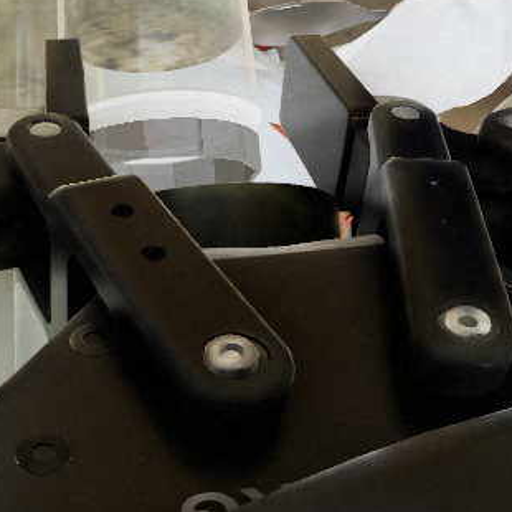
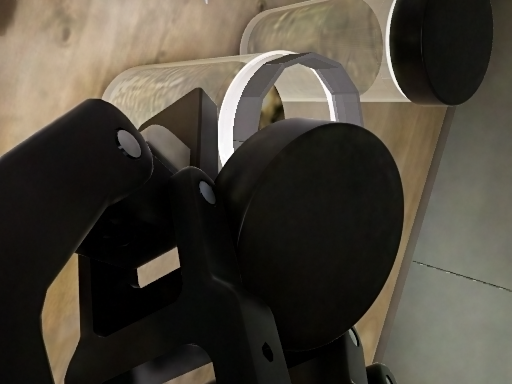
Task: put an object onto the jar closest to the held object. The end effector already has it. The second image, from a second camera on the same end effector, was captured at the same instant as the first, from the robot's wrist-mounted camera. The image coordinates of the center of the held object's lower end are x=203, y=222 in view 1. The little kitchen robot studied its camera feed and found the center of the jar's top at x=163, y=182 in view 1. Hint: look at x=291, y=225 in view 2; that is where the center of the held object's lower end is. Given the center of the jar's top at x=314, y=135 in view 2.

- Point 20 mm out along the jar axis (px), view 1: x=168, y=269
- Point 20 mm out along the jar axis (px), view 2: x=371, y=139
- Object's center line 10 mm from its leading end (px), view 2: x=321, y=237
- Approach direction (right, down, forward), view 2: [-0.62, -0.15, 0.77]
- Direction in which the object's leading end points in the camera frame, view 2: [-0.59, -0.20, 0.78]
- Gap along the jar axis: 15 mm
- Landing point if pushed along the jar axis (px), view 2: x=251, y=213
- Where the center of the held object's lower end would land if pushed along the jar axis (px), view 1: x=196, y=144

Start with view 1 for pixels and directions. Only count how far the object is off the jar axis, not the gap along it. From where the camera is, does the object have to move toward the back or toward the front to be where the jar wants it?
back

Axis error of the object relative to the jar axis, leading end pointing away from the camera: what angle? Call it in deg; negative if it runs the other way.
3

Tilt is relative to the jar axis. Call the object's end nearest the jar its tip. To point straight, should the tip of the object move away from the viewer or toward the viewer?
toward
